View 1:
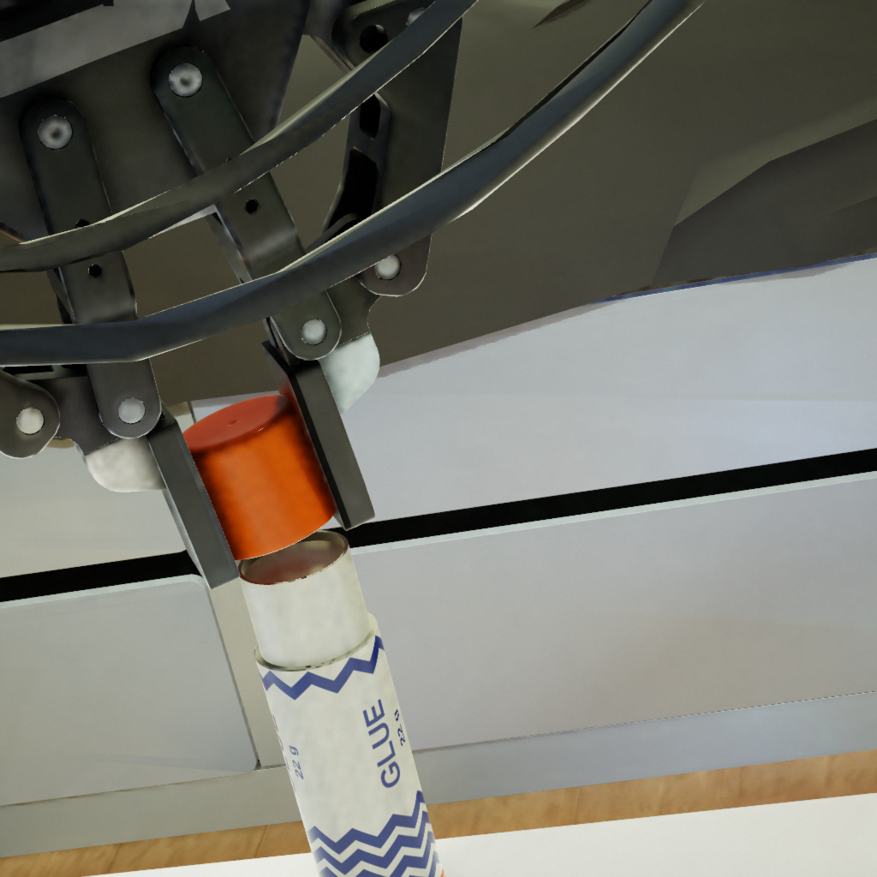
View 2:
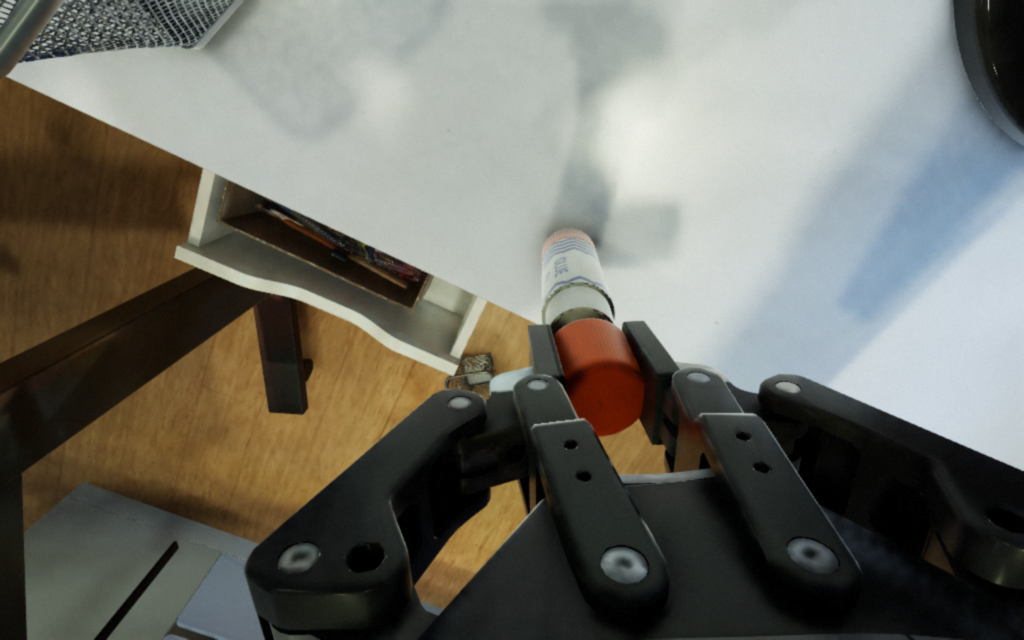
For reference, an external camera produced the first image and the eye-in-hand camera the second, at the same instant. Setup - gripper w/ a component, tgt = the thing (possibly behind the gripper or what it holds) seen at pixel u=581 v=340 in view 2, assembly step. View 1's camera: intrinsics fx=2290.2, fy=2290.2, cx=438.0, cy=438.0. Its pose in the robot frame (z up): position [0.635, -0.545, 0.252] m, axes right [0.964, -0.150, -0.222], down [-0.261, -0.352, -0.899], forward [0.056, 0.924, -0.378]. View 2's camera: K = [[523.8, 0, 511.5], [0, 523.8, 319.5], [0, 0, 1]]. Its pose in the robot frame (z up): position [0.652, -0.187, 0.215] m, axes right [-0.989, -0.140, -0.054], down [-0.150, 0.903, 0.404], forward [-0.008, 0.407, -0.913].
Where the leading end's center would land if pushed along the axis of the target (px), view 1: [284, 555]
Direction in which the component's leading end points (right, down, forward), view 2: [-0.05, -0.48, 0.87]
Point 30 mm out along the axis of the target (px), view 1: [256, 425]
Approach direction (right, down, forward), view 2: [0.05, -0.40, 0.91]
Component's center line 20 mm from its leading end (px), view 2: [599, 392]
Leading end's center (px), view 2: [587, 355]
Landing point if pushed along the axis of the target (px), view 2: [585, 346]
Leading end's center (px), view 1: [276, 527]
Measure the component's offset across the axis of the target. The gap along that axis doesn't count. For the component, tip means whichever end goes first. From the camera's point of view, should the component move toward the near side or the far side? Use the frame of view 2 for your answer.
Toward the near side.
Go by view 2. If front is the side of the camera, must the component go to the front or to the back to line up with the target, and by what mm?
To the front, 2.4 mm.
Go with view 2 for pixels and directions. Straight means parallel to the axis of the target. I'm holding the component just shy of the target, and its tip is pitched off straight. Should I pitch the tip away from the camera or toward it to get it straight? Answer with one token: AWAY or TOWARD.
AWAY
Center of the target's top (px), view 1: [292, 556]
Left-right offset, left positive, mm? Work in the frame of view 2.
-0.9 mm
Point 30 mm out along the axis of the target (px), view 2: [589, 387]
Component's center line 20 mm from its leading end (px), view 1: [240, 441]
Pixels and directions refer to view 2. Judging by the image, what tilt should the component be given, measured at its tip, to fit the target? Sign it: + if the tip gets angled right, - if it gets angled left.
5°
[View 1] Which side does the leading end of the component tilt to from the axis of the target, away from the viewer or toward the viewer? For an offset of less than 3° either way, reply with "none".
Toward
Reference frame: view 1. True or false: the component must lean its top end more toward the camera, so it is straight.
True
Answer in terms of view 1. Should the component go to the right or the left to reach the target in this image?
The right
